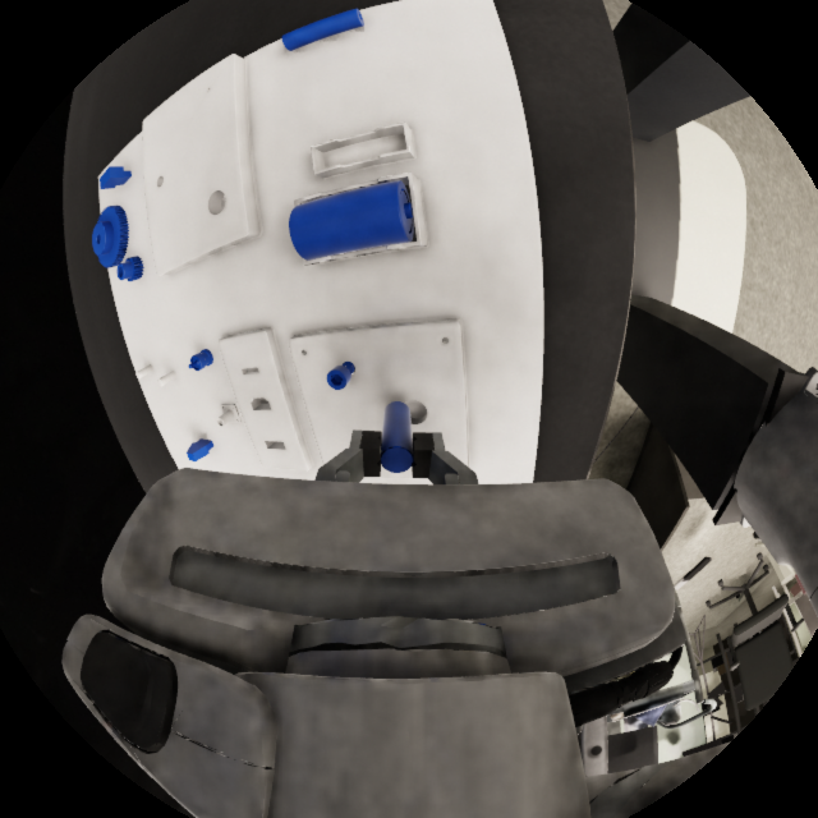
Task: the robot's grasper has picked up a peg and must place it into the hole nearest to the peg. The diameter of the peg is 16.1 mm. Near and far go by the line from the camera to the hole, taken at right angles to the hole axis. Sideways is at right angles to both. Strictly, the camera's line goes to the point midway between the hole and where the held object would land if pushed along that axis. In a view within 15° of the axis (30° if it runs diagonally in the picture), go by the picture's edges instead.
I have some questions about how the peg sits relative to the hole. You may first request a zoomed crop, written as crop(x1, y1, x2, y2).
crop(340, 350, 470, 480)
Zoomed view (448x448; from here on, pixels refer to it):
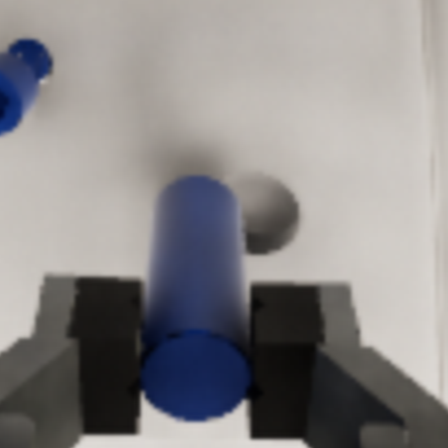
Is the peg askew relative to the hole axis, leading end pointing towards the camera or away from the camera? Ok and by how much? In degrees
away, 6 deg
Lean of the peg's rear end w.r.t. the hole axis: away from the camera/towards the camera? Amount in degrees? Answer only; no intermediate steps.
towards, 6 deg
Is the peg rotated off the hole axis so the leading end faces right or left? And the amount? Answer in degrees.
left, 12 deg
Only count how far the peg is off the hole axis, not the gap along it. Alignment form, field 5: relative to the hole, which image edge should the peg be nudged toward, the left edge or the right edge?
Right edge
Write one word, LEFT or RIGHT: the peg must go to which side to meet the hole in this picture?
RIGHT
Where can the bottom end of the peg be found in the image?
(196, 214)
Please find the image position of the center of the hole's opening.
(253, 214)
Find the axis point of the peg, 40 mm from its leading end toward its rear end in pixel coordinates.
(195, 342)
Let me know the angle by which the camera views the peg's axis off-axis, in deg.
28 deg
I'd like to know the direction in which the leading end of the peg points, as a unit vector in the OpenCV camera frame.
[-0.03, -0.46, 0.89]
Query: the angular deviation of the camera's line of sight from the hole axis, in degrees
31 deg
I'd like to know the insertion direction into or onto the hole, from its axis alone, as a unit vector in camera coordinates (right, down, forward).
[0.20, -0.47, 0.86]
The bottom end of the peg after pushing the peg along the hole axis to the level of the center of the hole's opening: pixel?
(205, 196)
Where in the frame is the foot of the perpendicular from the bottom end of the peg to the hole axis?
(246, 233)
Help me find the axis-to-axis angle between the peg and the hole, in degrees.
13 deg
